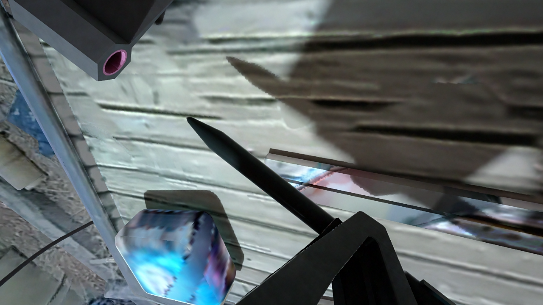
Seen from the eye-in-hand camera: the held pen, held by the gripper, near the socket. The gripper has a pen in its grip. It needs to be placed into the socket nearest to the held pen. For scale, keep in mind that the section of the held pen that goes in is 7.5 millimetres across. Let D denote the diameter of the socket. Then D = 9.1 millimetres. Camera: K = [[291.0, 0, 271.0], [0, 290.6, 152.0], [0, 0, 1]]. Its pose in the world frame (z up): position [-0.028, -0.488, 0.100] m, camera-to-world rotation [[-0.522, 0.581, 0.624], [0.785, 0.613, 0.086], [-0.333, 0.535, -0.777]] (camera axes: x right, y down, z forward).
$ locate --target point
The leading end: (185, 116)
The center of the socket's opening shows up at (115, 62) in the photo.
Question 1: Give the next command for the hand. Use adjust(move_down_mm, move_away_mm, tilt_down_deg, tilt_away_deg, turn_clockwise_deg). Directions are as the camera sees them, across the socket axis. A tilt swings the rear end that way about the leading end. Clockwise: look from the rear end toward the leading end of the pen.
adjust(0.1, -0.4, 0, 9, 0)
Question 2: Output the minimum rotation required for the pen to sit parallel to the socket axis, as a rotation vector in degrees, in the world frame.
[-7, 0, -6]
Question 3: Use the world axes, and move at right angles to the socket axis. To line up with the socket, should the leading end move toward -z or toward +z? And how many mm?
0.3 mm +z
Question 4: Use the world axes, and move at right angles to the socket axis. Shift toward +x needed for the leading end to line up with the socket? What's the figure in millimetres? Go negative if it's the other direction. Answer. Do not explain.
-0.2
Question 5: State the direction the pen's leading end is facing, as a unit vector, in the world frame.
[0.11, -0.99, -0.12]
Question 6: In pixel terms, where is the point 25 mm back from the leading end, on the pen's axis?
(241, 159)
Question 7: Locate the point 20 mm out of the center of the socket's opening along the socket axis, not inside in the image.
(162, 99)
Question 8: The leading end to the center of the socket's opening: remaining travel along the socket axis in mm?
29.6 mm
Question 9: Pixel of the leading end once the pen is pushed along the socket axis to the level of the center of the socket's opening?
(115, 62)
